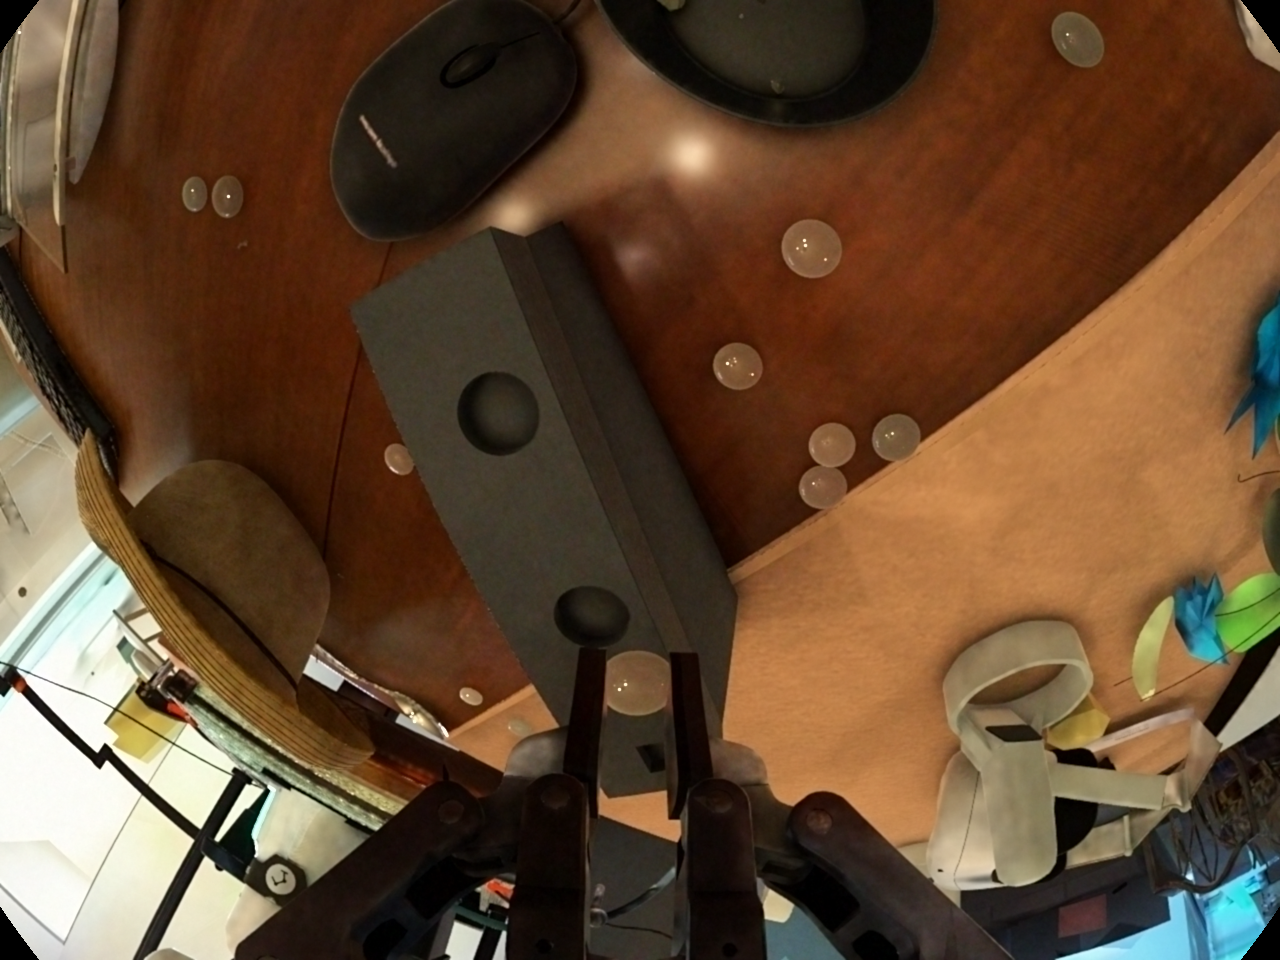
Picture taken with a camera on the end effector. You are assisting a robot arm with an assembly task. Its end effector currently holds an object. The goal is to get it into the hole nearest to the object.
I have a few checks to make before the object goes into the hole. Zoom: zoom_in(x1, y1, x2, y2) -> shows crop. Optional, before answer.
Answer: zoom_in(570, 480, 890, 800)
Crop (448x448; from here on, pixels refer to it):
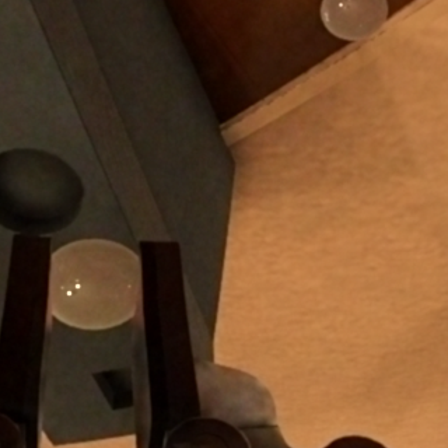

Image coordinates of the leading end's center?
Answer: (93, 270)

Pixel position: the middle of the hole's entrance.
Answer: (29, 193)

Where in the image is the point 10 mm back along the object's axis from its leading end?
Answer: (93, 308)

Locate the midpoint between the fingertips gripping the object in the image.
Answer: (94, 271)

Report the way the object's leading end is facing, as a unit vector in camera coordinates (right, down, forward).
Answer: [0.01, -0.35, 0.93]

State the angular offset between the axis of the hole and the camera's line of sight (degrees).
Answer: 36.2

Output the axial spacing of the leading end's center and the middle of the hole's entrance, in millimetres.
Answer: 20

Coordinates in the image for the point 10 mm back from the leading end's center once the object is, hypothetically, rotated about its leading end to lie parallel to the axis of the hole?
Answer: (88, 307)

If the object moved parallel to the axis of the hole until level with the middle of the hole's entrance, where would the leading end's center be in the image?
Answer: (102, 208)

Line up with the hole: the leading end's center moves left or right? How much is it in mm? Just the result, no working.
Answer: 15 mm left

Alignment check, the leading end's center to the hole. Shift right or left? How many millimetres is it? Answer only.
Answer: 15 mm left

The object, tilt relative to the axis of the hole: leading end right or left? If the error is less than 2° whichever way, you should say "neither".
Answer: Left

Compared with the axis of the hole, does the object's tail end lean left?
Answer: No

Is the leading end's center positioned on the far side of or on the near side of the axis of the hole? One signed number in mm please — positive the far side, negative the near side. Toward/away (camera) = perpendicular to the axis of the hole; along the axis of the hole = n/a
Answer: 0
